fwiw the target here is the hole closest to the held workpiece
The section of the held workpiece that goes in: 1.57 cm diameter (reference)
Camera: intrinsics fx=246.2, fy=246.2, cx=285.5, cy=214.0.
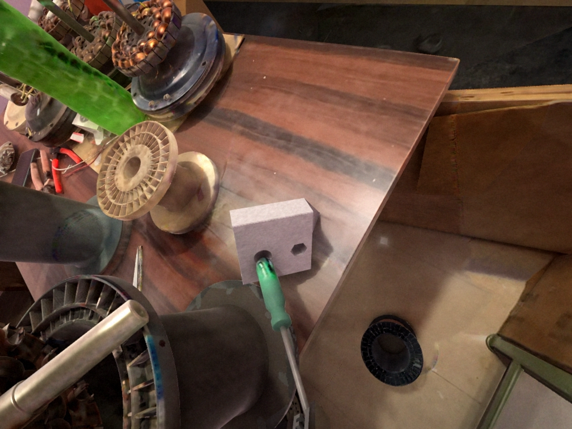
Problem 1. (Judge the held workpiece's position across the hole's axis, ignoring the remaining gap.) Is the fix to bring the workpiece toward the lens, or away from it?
Toward the lens, 3 mm.
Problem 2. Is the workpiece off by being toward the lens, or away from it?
Away from the lens, 3 mm.
